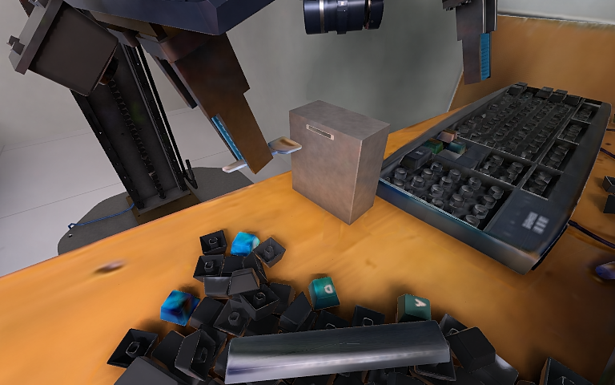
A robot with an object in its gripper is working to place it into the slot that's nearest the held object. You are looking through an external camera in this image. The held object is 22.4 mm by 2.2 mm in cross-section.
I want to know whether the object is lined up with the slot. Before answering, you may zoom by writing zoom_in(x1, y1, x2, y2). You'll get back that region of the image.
zoom_in(200, 70, 360, 230)
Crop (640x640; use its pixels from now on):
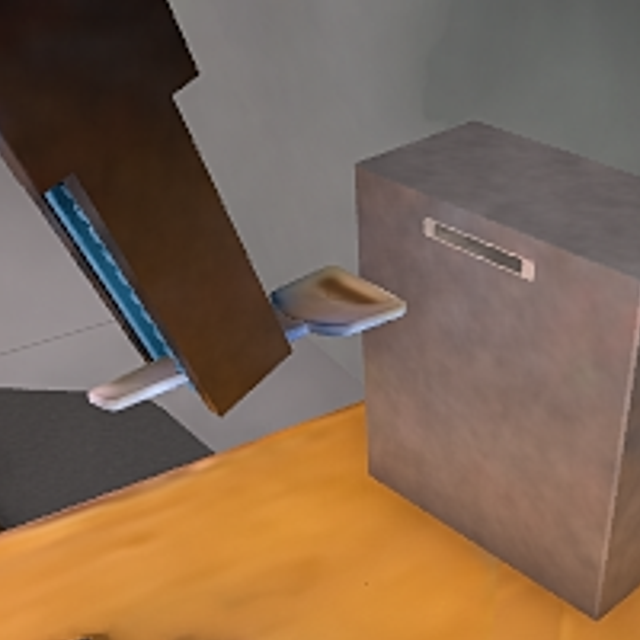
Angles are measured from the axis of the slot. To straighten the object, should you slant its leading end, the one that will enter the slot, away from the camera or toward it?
toward
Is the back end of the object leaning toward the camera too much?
Yes
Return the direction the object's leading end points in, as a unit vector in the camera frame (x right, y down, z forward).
[0.69, -0.42, 0.59]
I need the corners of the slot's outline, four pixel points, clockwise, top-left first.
[433, 222], [523, 260], [522, 275], [433, 236]
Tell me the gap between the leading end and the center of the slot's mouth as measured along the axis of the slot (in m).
0.0186 m
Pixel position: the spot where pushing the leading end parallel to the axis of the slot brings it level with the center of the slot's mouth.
[439, 254]
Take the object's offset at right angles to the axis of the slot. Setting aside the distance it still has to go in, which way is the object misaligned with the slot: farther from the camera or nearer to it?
Farther
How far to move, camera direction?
11.0 mm toward the camera.
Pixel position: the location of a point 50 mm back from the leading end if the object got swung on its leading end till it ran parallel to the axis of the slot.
[147, 388]
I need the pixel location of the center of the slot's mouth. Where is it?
[476, 247]
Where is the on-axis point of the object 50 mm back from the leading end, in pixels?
[147, 379]
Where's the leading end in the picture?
[371, 285]
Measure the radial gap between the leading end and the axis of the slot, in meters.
0.0111 m
